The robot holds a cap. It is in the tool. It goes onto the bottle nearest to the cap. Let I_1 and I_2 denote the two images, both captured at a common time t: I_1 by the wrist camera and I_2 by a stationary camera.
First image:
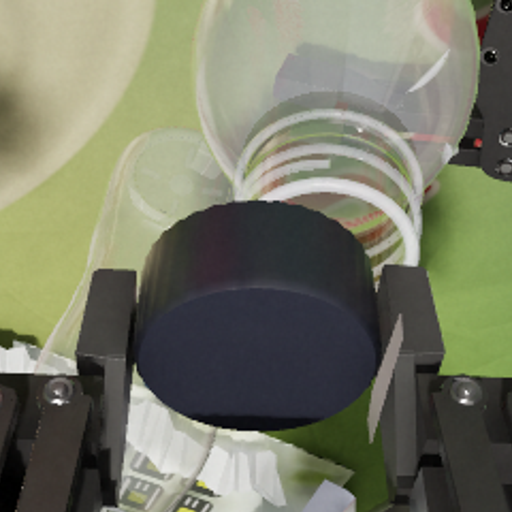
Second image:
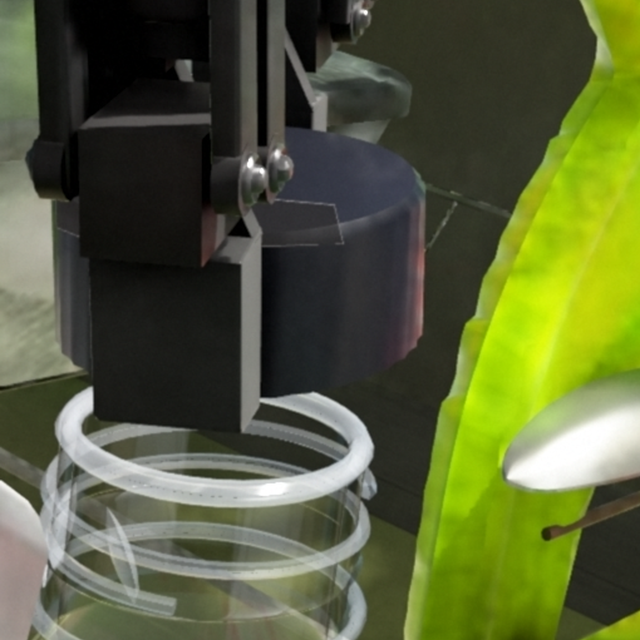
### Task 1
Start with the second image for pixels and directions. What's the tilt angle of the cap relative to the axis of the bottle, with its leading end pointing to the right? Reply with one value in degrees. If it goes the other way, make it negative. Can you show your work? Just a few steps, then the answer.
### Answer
Leading end at x=242, y=325
10 mm back along its center line: x=241, y=241
If it were straight, that would be at x=252, y=240
The difference has a component of 10.2 px to the left
At about 9.18 px/mm, that's 10.2 / 9.18 = 1.1 mm
Its back end leans asin(1.1 / 10) = 6° that way, so its leading end points to the right
=> +6

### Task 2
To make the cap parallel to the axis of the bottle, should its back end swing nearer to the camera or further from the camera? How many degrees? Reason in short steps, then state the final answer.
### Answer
Leading end at x=242, y=325
10 mm back along its center line: x=241, y=241
If it were straight, that would be at x=252, y=240
The difference has a component of 1.8 px nearer to the camera
At about 2.47 px/mm, that's 1.8 / 2.47 = 0.7 mm
Its back end leans asin(0.7 / 10) = 4° that way, so its leading end points further from the camera
=> 4° further

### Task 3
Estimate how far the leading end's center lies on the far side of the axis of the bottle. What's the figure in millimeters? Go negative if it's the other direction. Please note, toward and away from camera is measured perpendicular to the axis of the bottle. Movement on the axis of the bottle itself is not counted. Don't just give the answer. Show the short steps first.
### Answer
The second image: leading end at x=242, y=325, bottle at x=218, y=423
The first image: leading end at x=256, y=285, bottle at x=323, y=260
Let g be the gap along the axis, d the offset away from the second image's camera, and s the offset to the right in the second image
s ≈ 1.3 mm
In the second image it looks 11.1 mm out along the axis: 0.93 g + 0.36 d = 11.1
In the first image it looks -11.3 mm across the axis (right is positive): -0.99 d - 0.13 s = -11.3
Solving: g = 7.6 mm, d = 11.2 mm
=> +11.2

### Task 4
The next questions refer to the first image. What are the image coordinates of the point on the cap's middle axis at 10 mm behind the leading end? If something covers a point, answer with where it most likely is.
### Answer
x=256, y=329

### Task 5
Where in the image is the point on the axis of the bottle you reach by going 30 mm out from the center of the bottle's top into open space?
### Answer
x=316, y=385

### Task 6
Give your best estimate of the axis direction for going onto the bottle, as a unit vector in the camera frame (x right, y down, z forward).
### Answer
[0.12, -0.68, 0.72]

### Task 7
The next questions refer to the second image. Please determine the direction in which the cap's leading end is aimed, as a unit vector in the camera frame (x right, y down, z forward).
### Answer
[-0.06, 0.95, 0.30]

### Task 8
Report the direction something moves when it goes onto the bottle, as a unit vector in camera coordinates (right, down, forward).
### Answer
[-0.15, 0.97, 0.21]

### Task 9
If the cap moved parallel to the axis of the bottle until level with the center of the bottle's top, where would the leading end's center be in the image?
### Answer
x=234, y=388

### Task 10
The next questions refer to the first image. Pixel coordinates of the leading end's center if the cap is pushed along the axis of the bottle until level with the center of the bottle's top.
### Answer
x=260, y=257

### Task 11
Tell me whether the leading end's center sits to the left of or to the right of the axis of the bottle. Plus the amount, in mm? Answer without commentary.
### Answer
11.3 mm left

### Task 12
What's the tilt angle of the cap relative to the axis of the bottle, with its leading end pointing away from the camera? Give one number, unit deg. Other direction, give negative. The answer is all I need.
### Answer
-6

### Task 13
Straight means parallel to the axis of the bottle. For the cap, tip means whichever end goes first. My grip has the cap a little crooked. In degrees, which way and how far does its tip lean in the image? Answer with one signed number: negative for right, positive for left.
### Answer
5°

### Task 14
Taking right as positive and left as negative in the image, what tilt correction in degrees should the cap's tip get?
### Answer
5°
